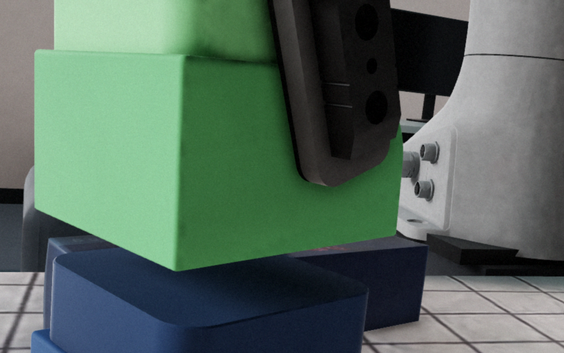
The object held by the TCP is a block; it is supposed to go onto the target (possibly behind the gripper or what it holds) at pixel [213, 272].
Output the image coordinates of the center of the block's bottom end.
(215, 222)
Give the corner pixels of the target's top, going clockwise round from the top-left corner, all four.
(39, 254), (233, 235), (385, 289), (179, 334)
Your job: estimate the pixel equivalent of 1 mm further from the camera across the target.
1.1
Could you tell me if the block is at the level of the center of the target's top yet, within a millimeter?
No
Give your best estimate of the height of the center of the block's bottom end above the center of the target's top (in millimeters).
12.7 mm
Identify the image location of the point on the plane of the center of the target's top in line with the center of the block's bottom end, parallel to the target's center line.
(211, 273)
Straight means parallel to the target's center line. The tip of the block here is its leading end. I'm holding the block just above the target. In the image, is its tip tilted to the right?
Yes
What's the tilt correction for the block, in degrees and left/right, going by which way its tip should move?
2° left
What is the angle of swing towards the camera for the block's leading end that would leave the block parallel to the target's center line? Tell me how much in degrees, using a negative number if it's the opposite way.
0
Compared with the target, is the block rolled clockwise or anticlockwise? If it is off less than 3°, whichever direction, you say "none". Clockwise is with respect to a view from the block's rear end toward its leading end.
none
